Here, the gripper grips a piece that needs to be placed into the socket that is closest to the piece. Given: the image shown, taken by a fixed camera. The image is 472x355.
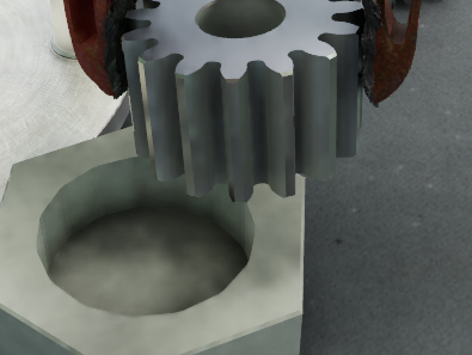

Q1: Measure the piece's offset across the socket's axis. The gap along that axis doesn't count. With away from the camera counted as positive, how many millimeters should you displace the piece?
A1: -7.1 mm

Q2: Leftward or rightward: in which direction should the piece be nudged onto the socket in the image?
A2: Leftward

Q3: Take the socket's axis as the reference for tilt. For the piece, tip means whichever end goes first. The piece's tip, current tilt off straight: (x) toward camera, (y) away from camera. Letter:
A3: x

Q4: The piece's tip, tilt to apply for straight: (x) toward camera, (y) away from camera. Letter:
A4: y

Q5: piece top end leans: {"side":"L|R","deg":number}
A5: {"side":"L","deg":3}

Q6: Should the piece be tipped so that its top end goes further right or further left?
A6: right

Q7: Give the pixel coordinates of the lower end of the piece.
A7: (246, 134)

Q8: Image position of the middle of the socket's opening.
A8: (144, 230)

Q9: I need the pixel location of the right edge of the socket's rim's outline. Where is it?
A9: (255, 227)

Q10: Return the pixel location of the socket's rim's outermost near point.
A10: (142, 316)

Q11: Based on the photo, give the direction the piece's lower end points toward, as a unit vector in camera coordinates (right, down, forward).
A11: [0.13, 0.80, 0.59]

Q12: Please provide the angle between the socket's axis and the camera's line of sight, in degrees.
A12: 43 degrees

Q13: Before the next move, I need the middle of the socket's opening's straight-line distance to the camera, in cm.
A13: 20.6 cm

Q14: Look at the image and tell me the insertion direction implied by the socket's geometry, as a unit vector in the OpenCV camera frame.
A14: [0.09, 0.72, 0.68]

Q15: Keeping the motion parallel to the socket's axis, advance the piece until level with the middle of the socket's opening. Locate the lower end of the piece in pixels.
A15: (245, 202)
